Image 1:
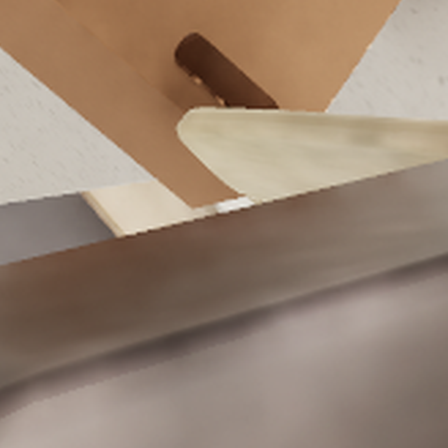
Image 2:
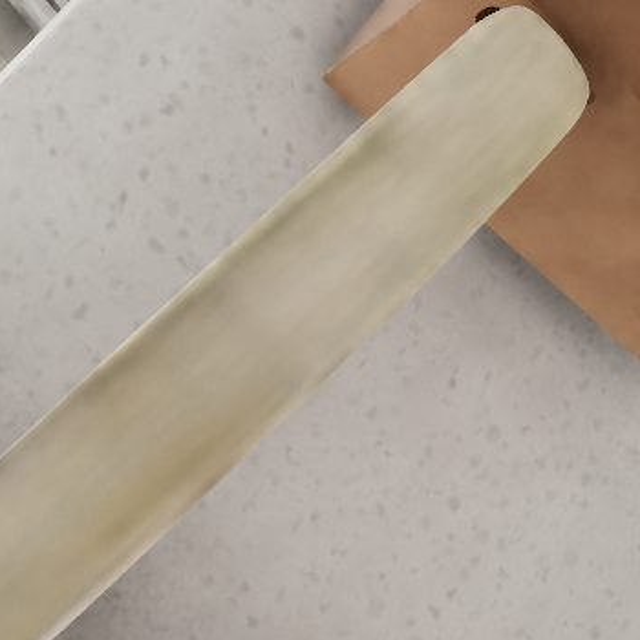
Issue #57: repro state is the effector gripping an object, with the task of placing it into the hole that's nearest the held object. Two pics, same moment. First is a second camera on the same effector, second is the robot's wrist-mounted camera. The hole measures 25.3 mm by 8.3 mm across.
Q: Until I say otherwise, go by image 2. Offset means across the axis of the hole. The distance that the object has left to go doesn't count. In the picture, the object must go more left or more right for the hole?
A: More left
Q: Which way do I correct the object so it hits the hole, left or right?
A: left
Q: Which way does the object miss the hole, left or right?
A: right
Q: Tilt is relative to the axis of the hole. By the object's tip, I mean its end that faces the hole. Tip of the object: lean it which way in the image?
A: Left
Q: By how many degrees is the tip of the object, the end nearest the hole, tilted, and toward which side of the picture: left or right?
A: 7° to the right
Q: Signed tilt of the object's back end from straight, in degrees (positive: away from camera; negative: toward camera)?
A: -8°
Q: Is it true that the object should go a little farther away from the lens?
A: Yes
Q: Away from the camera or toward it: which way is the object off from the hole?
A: toward
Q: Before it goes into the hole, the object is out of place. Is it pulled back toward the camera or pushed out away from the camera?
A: Pulled back
